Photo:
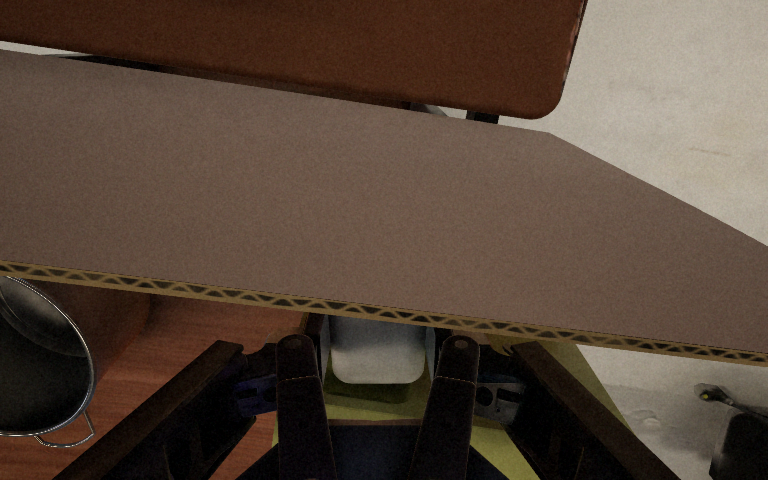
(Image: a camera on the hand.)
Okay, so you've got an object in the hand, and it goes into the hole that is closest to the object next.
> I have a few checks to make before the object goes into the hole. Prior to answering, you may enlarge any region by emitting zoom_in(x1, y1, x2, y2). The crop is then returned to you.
zoom_in(260, 260, 460, 460)
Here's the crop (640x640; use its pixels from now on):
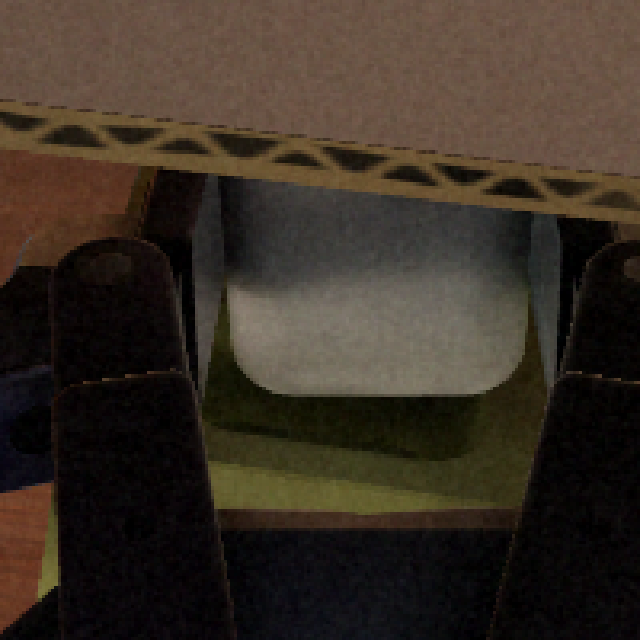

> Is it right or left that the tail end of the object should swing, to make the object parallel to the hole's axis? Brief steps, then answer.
Leading end at (378, 326)
20 mm back along its center line: (378, 222)
If it were straight, that would be at (407, 201)
The difference has a component of 24.2 px left
At about 7.8 px/mm, that's 24.2 / 7.8 = 3.1 mm
Its tail end leans asin(3.1 / 20) = 9° that way, so its leading end points right
Answer: Right

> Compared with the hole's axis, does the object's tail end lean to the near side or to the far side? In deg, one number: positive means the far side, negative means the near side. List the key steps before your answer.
If it were straight, the object would be seen about 54° from end-on
It's seen about 40° from end-on
Its tail end leans 54 - 40 = 14° to the near side, so its leading end points to the far side
Answer: -14

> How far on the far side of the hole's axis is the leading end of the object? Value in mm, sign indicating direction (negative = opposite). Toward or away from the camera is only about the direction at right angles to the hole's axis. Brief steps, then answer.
Leading end at (378, 326), hole at (334, 376)
Gap along the axis ≈ 7.8 mm
Pushed straight in, it lands at (368, 372)
Its miss has a component of 11.5 px to the far side
Scale that way ≈ 4.74 px/mm
Offset = 11.5 / 4.74 = 2.4 mm
Answer: 2.4

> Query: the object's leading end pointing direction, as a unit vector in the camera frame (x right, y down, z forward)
[0.00, 0.81, 0.58]
